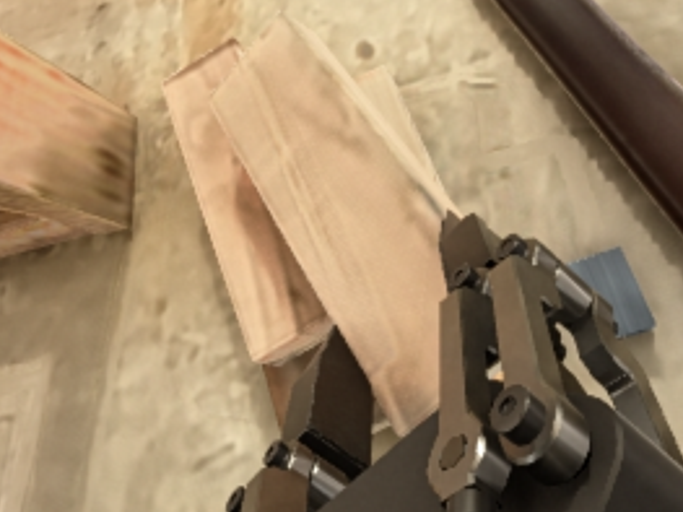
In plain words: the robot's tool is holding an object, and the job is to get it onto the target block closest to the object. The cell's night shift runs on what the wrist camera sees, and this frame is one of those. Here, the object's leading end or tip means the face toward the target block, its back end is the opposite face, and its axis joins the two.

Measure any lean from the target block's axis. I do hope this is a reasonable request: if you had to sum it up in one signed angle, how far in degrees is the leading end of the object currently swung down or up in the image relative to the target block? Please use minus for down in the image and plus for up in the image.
+7°
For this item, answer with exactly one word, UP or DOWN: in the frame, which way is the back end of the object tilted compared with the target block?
DOWN
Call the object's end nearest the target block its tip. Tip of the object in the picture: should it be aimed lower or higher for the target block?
lower
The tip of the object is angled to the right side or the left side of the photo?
It is angled to the right side.
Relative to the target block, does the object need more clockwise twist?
Yes.
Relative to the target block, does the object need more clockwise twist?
Yes.
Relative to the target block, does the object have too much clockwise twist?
No.
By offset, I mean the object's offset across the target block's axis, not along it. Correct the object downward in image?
No
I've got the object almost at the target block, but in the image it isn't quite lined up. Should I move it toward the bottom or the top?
top
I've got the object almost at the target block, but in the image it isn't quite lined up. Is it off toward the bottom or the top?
bottom
